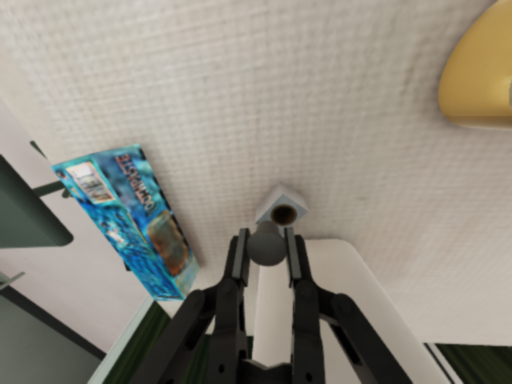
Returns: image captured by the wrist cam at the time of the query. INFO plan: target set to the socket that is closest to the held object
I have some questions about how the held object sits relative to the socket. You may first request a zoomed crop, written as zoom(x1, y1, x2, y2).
zoom(210, 160, 310, 260)
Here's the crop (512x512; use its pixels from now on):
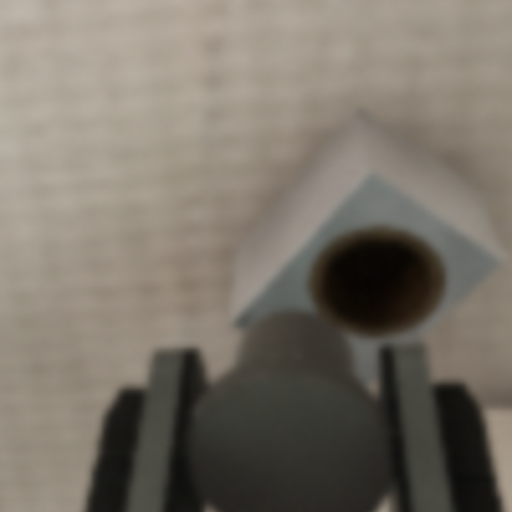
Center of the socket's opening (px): (376, 284)
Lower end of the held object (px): (294, 358)
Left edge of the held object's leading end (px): (235, 360)
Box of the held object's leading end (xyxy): [235, 305, 354, 408]
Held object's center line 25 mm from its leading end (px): (289, 453)
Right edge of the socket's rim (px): (432, 281)
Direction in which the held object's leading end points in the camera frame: [0.10, -0.32, 0.94]
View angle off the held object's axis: 33 deg
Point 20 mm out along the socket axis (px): (386, 348)
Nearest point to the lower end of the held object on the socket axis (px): (390, 375)
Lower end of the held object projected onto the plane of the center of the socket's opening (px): (295, 270)
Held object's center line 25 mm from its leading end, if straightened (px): (293, 473)

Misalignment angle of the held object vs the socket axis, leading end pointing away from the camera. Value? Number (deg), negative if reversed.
9

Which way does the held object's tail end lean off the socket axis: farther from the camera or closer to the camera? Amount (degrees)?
Closer, 9 deg

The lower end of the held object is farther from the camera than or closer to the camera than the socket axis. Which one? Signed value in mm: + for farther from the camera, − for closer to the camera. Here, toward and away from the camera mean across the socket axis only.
-4.8

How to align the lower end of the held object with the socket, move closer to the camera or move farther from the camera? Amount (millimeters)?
Farther, 4.8 mm

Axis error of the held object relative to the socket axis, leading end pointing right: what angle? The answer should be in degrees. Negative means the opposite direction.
1
